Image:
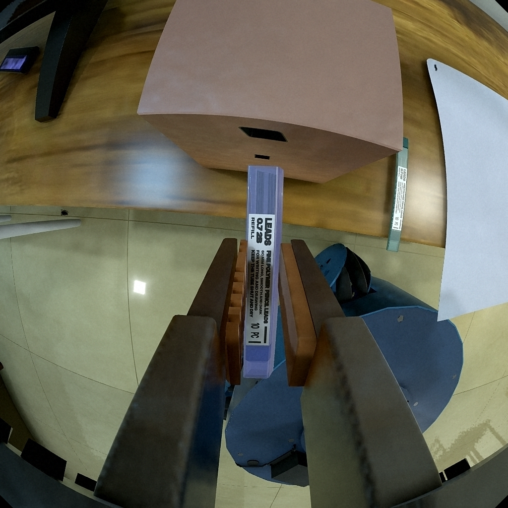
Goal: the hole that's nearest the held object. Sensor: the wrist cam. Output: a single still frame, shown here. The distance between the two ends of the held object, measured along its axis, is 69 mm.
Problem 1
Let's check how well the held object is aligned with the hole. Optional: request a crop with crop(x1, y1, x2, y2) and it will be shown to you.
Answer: crop(190, 60, 420, 290)
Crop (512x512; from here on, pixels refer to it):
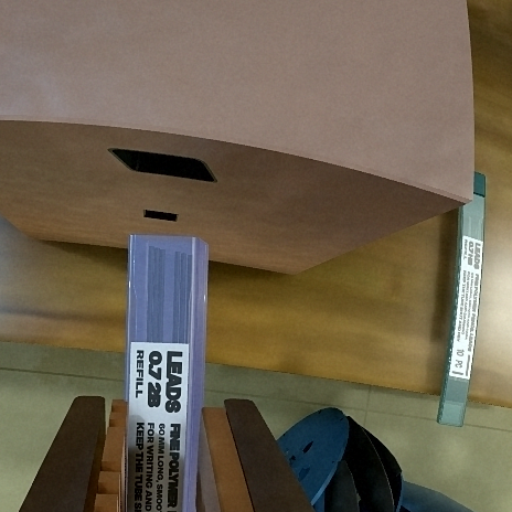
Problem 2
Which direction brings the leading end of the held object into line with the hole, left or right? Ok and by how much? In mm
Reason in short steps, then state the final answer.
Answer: Leading end at (169, 238), hole at (165, 165)
Gap along the axis ≈ 9.5 mm
Pushed straight in, it lands at (179, 171)
Its miss has a component of 14.4 px right
Scale that way ≈ 7.64 px/mm
Offset = 14.4 / 7.64 = 1.9 mm
Answer: 1.9 mm left
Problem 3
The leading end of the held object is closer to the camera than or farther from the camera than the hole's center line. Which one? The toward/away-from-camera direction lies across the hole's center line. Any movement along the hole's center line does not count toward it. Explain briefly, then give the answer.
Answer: Leading end at (169, 238), hole at (165, 165)
Gap along the axis ≈ 9.5 mm
Pushed straight in, it lands at (179, 171)
Its miss has a component of 4.6 px farther from the camera
Scale that way ≈ 2.33 px/mm
Offset = 4.6 / 2.33 = 2.0 mm
Answer: farther
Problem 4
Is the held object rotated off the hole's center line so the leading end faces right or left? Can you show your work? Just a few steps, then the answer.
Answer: Leading end at (169, 238)
30 mm back along its center line: (162, 464)
If it were straight, that would be at (139, 461)
The difference has a component of 23.8 px right
At about 7.44 px/mm, that's 23.8 / 7.44 = 3.2 mm
Its back end leans asin(3.2 / 30) = 6° that way, so its leading end points left
Answer: left
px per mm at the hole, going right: 7.7
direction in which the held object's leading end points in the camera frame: [0.03, -0.99, -0.16]
